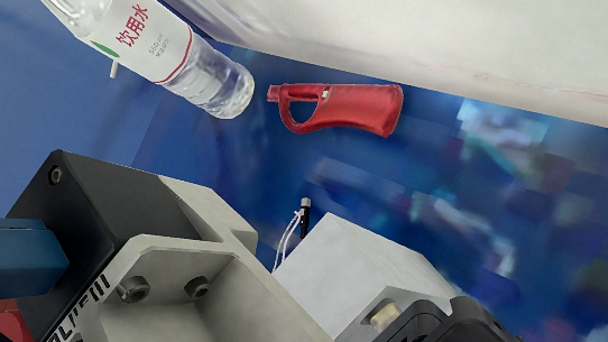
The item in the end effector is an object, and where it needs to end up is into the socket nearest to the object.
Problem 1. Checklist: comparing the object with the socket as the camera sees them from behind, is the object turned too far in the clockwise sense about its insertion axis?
Yes
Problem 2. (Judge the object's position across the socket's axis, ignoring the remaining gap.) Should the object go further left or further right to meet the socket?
left
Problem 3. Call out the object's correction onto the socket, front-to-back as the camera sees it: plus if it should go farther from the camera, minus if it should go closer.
+2.8 mm
